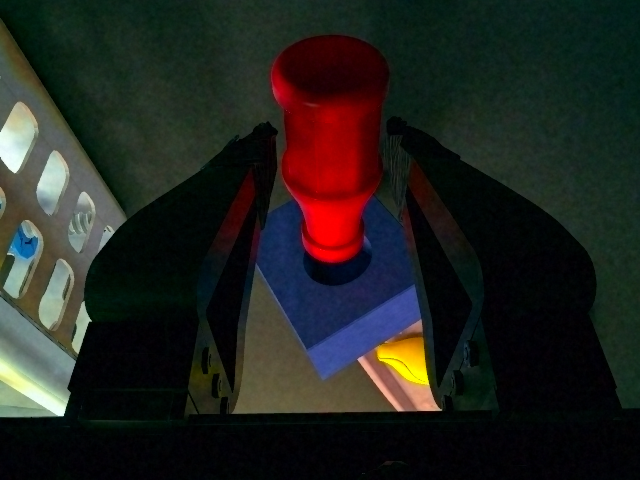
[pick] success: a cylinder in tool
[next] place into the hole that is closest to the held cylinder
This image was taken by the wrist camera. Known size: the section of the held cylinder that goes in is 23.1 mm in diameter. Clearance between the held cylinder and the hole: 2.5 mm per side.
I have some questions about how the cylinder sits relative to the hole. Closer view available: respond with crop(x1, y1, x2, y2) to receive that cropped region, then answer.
crop(160, 40, 490, 370)
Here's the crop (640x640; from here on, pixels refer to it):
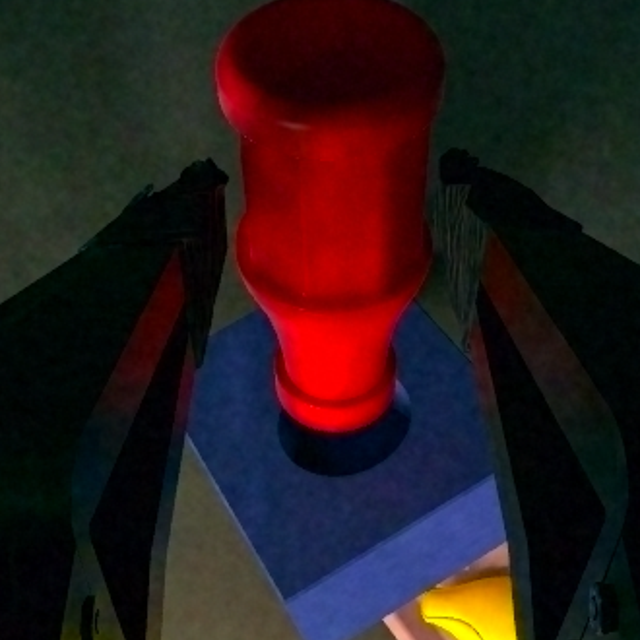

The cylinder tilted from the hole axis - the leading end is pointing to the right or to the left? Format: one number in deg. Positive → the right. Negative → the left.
-11

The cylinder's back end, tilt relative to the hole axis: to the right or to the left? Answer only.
right

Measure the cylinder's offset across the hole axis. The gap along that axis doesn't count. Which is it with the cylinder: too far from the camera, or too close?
Too close to the camera, 1.8 mm.

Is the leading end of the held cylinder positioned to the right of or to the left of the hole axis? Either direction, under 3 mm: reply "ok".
ok

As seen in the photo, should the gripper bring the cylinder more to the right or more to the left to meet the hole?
It should bring it more to the left.

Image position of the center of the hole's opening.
(343, 418)

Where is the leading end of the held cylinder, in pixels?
(335, 386)

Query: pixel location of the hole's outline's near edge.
(362, 471)

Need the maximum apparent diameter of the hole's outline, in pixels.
136 px

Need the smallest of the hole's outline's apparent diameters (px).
108 px

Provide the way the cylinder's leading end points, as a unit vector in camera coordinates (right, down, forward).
[0.03, 0.61, 0.79]

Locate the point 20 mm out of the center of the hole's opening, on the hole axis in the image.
(322, 358)

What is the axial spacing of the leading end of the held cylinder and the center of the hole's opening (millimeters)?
12.7 mm

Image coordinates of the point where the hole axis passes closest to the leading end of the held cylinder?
(330, 381)

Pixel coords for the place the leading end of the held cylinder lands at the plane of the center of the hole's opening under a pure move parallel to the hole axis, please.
(348, 423)

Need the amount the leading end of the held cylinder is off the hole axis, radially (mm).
1.9 mm
